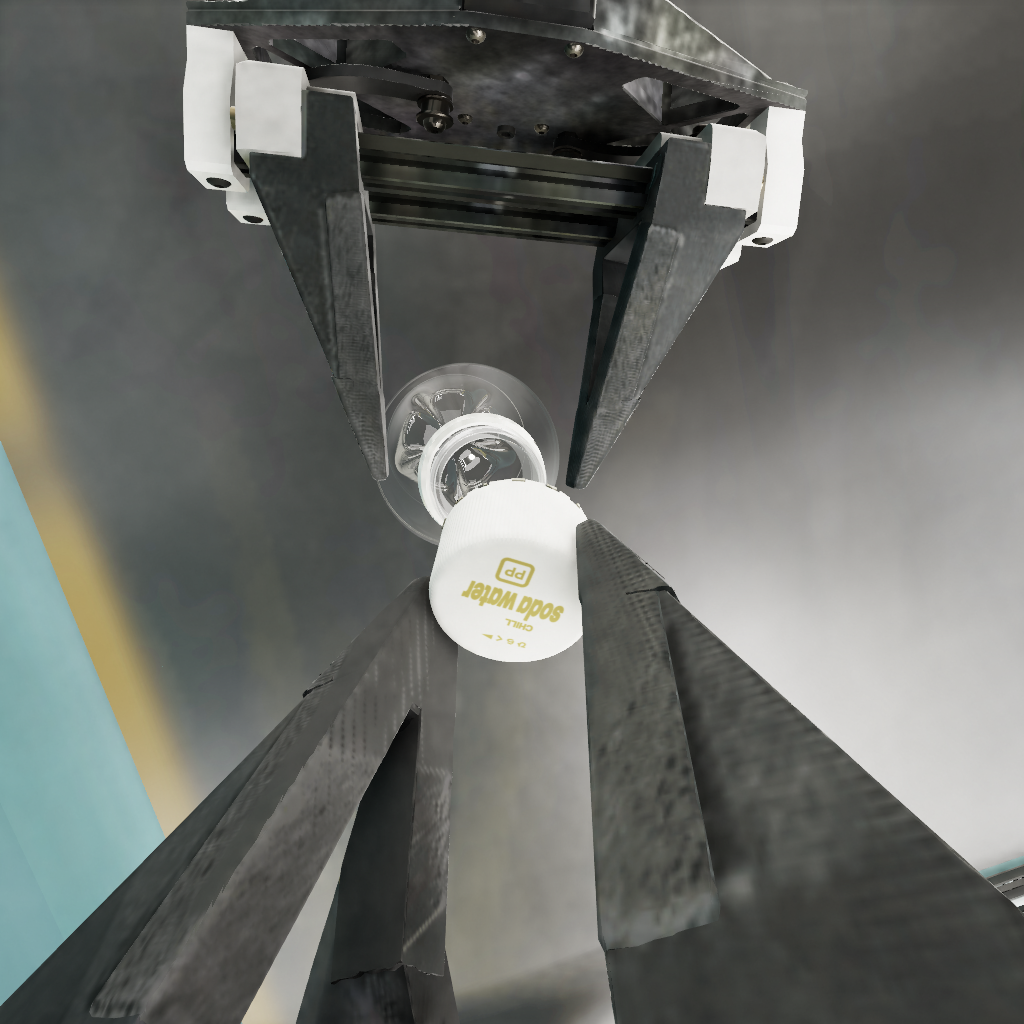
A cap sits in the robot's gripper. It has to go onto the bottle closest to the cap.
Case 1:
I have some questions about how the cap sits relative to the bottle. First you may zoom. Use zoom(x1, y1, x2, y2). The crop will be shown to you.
zoom(300, 360, 620, 680)
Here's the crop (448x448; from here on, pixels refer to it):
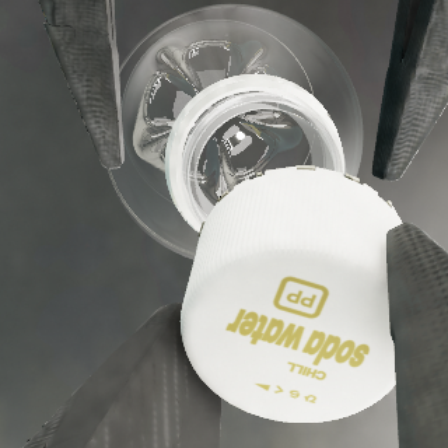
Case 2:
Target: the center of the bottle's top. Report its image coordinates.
[266, 179]
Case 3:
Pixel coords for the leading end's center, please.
[304, 257]
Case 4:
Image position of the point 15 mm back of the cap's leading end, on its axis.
[297, 326]
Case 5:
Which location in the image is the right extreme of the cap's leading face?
[412, 266]
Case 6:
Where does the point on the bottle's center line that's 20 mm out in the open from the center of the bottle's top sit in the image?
[280, 198]
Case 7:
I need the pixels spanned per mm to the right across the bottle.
6.4
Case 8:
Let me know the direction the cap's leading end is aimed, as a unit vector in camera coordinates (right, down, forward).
[0.07, -0.54, 0.84]
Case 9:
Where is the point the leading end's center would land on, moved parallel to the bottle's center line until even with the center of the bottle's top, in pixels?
[292, 239]
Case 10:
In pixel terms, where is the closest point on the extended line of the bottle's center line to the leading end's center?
[275, 191]
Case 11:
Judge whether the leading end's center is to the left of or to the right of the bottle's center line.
Right
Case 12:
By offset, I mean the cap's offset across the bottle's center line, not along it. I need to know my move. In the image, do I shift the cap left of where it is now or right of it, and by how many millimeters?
Left of it, 4.1 mm
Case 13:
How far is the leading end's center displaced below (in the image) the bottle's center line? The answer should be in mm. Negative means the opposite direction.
9.6
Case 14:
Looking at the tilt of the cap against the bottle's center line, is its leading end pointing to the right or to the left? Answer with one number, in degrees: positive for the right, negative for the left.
11
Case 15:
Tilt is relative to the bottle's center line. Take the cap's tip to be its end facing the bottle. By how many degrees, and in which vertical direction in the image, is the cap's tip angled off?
24° up
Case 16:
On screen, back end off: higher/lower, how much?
Lower, 24°
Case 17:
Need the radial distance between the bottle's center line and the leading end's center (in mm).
10.4 mm
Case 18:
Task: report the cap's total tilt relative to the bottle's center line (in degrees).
26°
